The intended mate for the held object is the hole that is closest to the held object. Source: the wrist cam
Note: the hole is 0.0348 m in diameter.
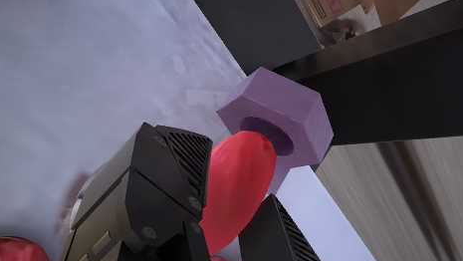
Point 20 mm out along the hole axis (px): (249, 165)
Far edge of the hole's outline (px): (259, 148)
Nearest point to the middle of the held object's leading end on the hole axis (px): (261, 145)
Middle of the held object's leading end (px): (264, 137)
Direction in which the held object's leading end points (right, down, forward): [0.59, -0.78, 0.22]
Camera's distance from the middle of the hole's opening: 17.9 cm
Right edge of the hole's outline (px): (292, 153)
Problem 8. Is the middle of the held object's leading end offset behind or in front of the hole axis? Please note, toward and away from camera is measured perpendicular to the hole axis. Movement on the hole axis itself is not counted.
In front
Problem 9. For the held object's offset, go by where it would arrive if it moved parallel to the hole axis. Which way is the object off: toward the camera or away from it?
Toward the camera, 10 mm.
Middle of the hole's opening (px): (266, 137)
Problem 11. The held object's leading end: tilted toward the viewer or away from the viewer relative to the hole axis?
Toward
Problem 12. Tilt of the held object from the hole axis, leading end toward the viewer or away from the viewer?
Toward
